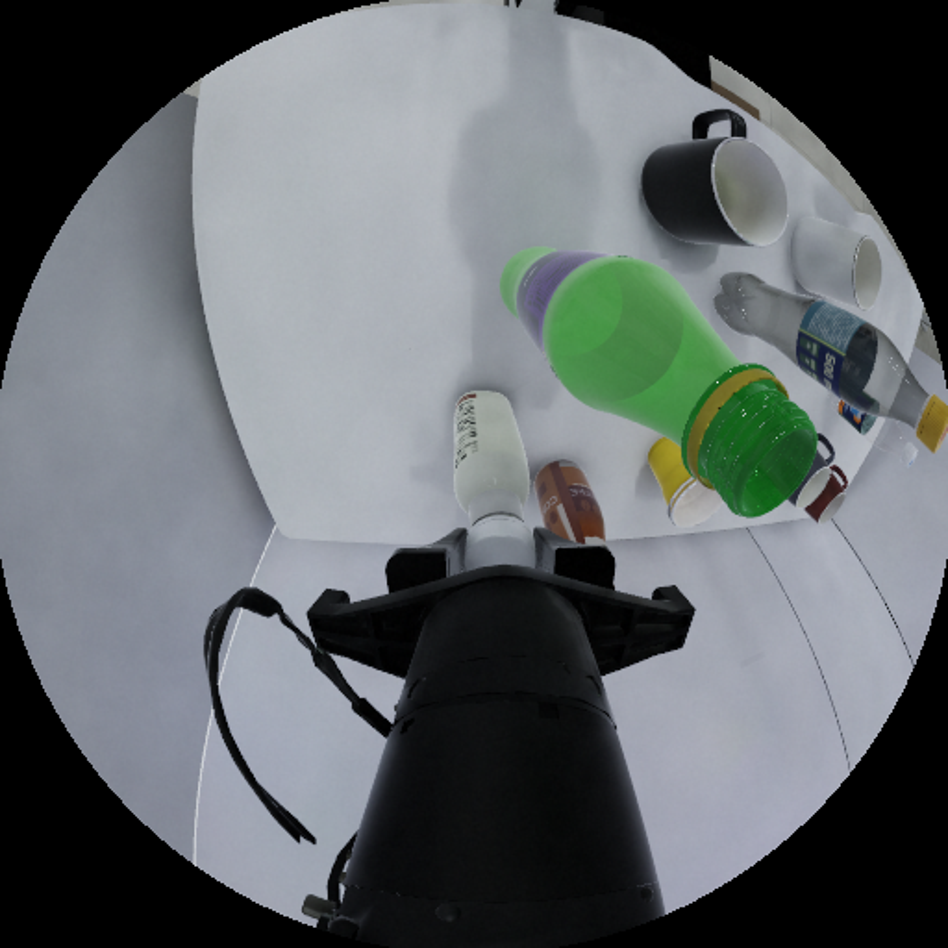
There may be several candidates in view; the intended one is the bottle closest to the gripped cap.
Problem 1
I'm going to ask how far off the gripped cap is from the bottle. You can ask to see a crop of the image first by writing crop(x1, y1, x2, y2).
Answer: crop(420, 450, 610, 640)
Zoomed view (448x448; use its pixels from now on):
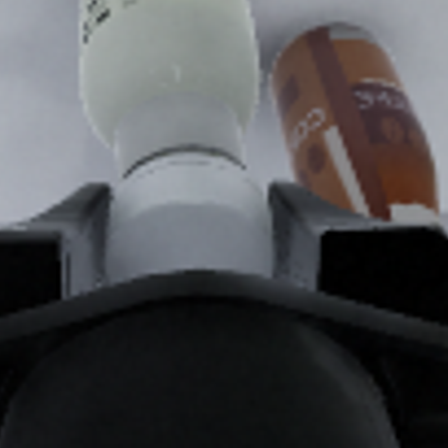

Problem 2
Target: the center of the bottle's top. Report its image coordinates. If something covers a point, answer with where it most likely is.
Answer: (184, 190)

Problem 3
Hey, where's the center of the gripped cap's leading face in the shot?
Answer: (189, 222)

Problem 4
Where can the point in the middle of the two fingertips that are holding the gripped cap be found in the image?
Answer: (189, 224)

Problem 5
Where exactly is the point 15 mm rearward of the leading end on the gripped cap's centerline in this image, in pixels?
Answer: (189, 261)

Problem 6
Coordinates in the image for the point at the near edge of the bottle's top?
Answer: (178, 145)

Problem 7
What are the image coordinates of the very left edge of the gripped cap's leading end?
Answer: (109, 228)

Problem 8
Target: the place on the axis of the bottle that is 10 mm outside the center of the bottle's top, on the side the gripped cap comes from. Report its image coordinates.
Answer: (188, 220)

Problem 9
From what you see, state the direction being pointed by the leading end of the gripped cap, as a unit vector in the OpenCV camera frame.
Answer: [0.06, -0.41, 0.91]

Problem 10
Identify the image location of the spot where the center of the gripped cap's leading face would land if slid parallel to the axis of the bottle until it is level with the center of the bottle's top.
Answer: (184, 180)

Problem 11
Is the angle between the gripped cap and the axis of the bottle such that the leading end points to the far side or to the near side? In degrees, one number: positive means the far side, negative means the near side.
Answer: 15.8

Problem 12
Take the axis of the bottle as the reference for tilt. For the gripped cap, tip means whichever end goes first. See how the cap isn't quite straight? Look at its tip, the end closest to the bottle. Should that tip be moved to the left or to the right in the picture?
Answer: Left

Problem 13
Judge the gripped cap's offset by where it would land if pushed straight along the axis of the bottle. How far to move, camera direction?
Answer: 3.7 mm away from the camera.
